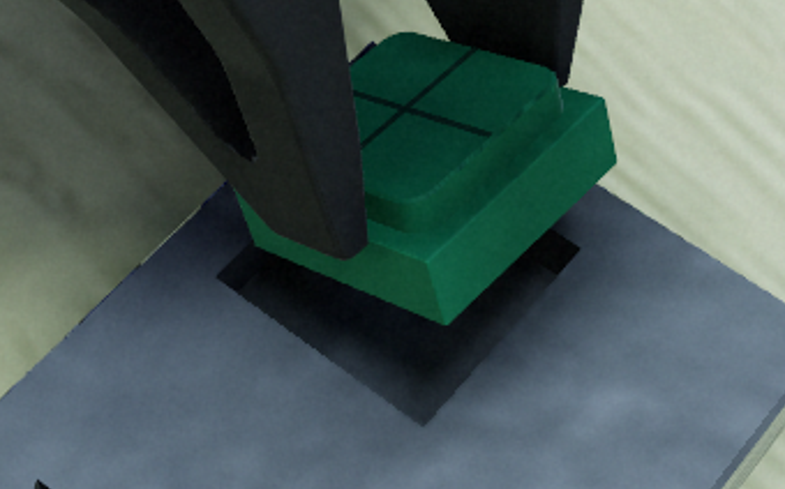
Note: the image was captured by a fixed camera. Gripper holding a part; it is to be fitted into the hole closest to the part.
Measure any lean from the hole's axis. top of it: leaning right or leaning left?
left
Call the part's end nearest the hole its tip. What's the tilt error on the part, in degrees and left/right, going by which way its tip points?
18.8° right
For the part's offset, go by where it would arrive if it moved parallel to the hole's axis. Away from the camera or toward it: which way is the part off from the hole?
away
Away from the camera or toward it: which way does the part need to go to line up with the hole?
toward
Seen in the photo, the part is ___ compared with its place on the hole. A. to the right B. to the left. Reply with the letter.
A
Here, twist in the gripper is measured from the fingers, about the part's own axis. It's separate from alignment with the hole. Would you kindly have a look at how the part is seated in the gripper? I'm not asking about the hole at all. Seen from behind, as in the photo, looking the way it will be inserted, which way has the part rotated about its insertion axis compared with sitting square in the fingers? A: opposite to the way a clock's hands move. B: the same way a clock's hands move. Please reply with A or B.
A
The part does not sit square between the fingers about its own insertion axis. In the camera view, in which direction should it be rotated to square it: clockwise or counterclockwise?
Clockwise
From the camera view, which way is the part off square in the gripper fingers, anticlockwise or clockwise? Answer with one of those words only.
anticlockwise
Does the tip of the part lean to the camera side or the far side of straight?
It leans to the camera side, by 16.7°.
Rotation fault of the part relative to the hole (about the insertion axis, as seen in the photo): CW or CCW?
CW
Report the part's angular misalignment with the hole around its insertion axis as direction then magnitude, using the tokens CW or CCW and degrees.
CW 2.5
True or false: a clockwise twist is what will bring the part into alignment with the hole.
False
